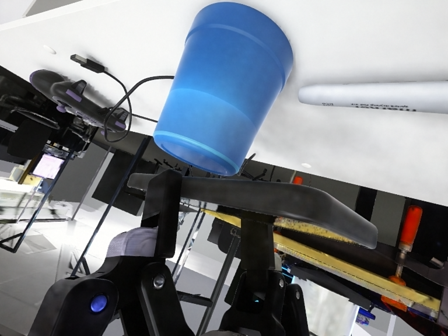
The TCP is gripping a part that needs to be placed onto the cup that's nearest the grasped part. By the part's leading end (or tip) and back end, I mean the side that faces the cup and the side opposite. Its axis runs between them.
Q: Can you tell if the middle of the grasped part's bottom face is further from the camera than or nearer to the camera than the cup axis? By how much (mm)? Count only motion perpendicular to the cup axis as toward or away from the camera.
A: Hard to tell from this view: probably between 25.0 mm nearer and 11.0 mm nearer. I'd look again from closer, or from another side.
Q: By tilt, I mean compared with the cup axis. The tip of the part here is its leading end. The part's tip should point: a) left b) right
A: b
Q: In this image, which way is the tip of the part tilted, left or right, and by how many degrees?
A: Left, 7 degrees
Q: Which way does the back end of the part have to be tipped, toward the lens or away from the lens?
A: Away from the lens
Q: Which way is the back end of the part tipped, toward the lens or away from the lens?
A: Toward the lens
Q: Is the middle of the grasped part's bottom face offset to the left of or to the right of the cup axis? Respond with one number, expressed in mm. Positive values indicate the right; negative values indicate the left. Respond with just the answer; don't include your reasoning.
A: 25.6
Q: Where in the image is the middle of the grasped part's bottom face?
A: [226, 193]
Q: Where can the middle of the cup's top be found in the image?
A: [194, 160]
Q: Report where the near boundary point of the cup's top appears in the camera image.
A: [193, 149]
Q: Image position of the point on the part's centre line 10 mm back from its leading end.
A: [221, 210]
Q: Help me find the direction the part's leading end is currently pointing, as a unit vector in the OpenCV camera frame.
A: [0.26, -0.94, 0.23]
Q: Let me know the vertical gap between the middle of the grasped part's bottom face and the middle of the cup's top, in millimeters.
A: 13.2 mm
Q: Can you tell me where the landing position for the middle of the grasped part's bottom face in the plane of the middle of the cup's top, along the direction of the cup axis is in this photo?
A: [234, 172]
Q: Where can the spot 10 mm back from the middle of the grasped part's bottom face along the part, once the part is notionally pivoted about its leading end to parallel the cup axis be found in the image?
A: [219, 210]
